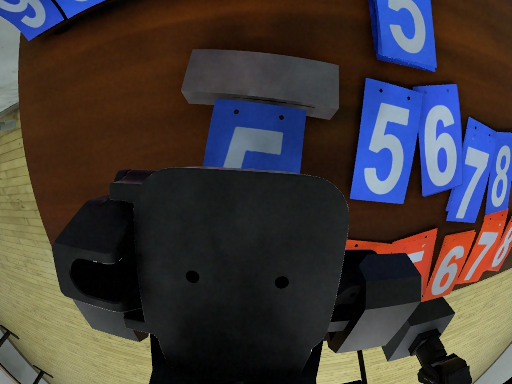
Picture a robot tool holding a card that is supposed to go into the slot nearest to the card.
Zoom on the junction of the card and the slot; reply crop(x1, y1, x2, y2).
crop(150, 20, 350, 220)
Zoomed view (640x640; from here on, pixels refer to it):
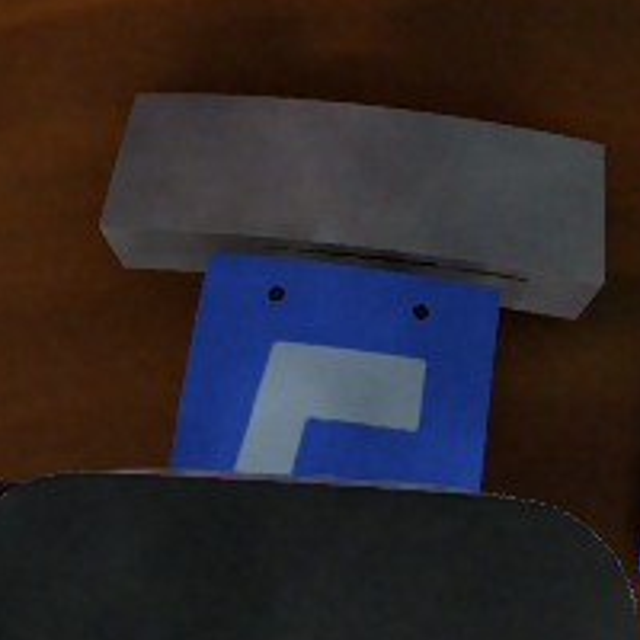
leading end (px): (354,263)
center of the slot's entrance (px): (385,258)
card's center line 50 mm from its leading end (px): (332,444)
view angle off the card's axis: 63°
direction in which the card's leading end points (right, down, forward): [0.11, -0.99, 0.09]
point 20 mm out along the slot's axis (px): (377,325)
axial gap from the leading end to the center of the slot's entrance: 4.0 mm
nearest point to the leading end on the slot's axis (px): (383,271)
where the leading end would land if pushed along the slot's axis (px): (355,250)

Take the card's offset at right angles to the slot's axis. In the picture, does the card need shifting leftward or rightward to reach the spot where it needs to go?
It needs shifting rightward.

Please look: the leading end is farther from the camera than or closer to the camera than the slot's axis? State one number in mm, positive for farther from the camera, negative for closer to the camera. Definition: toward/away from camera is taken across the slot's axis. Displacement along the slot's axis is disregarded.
-2.8
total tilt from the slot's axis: 1°
